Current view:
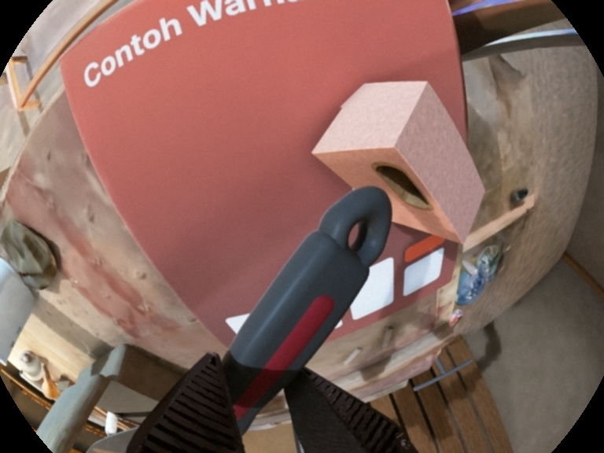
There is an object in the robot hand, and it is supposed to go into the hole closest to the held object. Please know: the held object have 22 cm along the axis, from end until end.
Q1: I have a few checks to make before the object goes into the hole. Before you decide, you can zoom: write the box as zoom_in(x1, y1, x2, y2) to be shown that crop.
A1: zoom_in(190, 150, 480, 440)
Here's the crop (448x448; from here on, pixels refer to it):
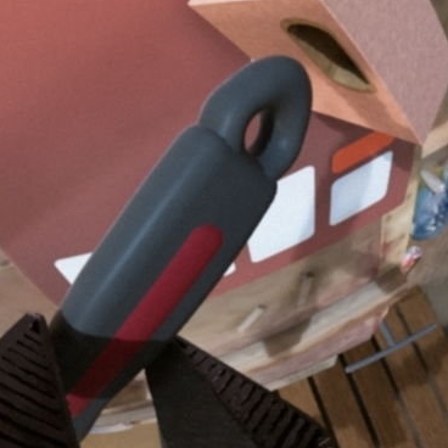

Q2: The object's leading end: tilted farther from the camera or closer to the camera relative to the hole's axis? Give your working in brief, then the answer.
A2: If it were straight, the object would be seen about 71° from end-on
It's seen about 66° from end-on
Its back end leans 71 - 66 = 5° closer to the camera, so its leading end points farther from the camera
So: farther

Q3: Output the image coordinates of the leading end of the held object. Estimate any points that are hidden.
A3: (296, 61)

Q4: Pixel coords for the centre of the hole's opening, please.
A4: (330, 58)

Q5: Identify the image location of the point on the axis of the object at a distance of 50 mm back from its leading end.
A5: (181, 236)

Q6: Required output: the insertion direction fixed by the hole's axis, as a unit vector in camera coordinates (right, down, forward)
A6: [0.53, -0.85, 0.02]

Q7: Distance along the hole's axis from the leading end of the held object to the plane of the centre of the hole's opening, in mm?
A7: 5.8 mm

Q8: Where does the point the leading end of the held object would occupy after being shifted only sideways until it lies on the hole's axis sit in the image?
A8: (320, 77)

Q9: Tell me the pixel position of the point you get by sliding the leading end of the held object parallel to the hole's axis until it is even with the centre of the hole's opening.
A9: (306, 42)
